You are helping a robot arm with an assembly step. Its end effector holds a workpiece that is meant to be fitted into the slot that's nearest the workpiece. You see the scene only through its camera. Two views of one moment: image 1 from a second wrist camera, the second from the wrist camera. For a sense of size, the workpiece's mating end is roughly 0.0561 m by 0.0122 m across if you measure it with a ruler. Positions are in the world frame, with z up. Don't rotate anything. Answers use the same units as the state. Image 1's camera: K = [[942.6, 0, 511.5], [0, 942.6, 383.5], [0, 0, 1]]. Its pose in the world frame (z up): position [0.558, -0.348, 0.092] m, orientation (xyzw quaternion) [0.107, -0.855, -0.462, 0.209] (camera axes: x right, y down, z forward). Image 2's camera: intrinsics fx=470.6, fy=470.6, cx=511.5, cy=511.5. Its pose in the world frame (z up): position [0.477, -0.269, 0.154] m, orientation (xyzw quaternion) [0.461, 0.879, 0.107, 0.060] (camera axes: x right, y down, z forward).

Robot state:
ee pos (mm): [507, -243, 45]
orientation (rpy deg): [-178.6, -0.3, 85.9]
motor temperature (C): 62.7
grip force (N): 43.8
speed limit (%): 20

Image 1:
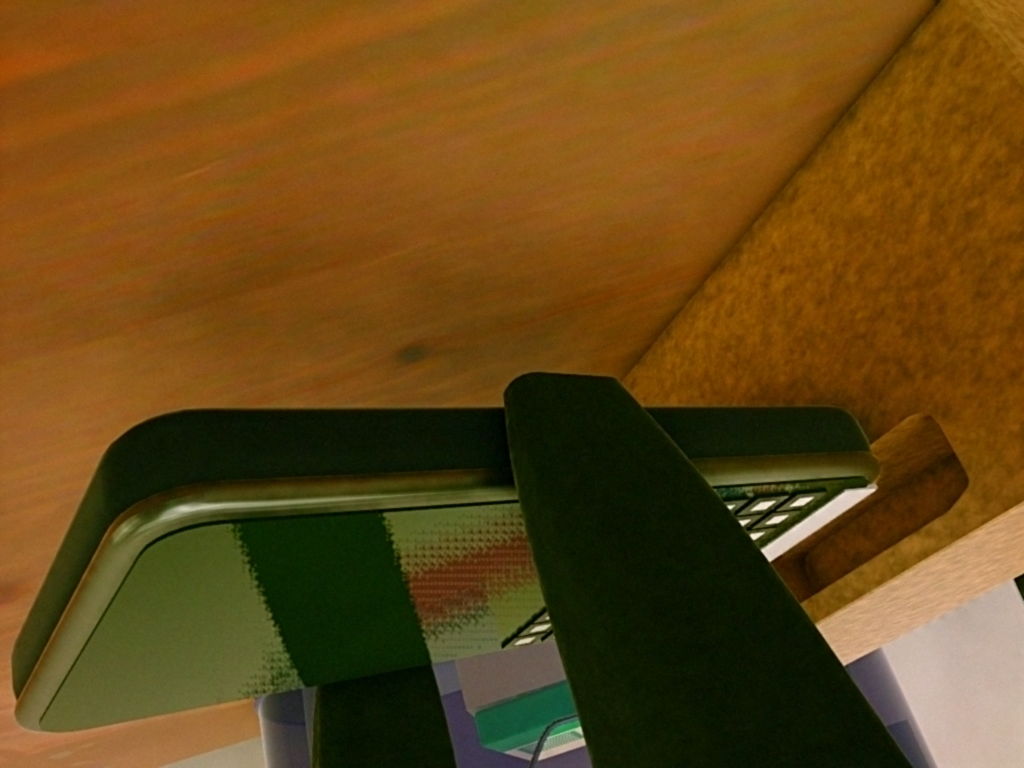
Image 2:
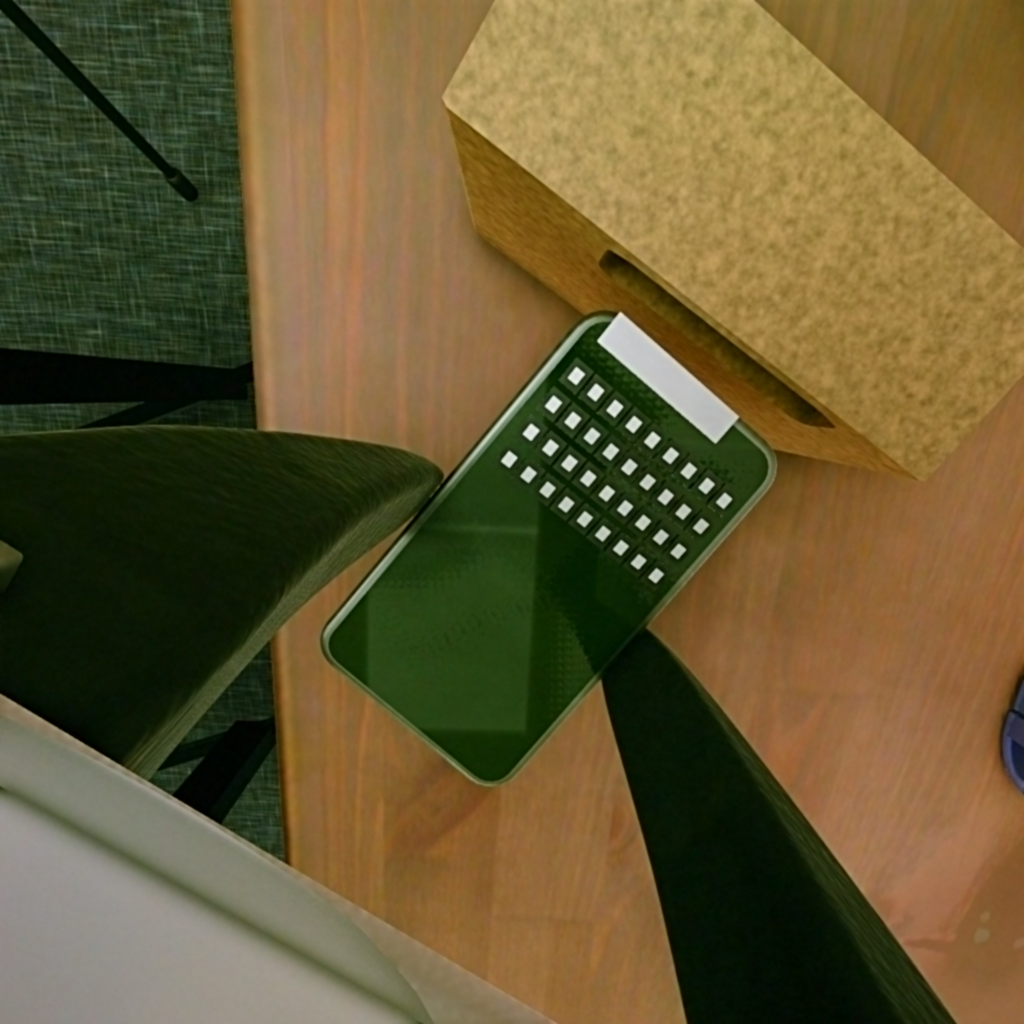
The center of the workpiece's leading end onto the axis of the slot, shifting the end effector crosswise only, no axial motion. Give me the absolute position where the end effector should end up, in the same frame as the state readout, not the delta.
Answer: [507, -244, 49]
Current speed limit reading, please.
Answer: 20%
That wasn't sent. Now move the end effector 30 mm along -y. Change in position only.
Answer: [0, -30, 0]
